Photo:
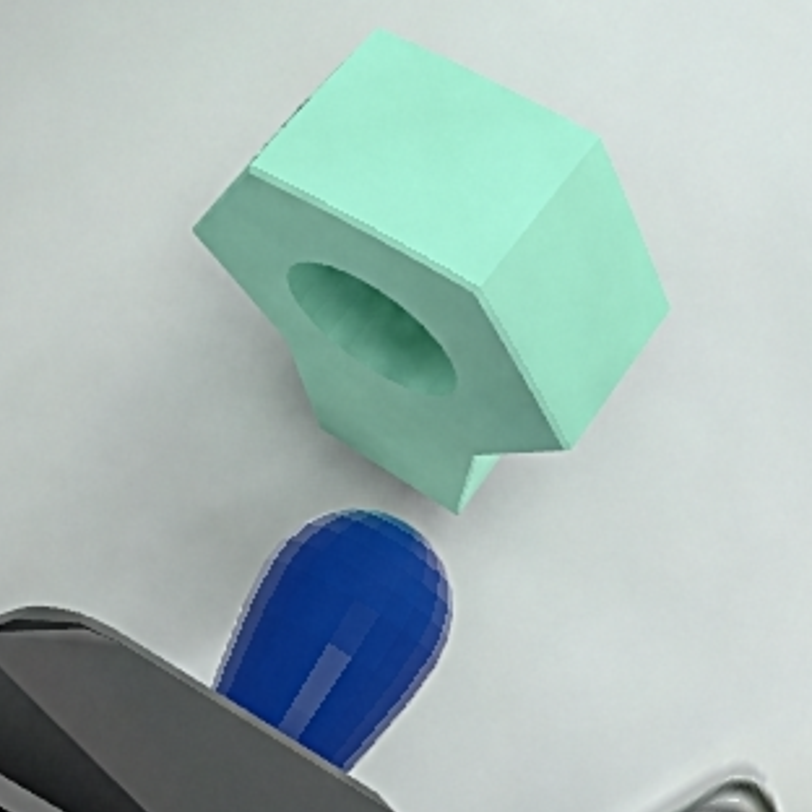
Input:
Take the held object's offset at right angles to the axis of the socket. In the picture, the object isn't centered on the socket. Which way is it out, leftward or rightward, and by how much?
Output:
Rightward, 15.6 mm
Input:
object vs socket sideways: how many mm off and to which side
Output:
15.6 mm, right
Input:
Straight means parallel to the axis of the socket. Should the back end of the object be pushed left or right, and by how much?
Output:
Left, 5°
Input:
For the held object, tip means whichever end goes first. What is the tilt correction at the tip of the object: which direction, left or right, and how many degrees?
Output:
Right, 5°
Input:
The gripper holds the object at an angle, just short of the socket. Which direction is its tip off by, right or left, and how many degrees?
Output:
Left, 5 degrees
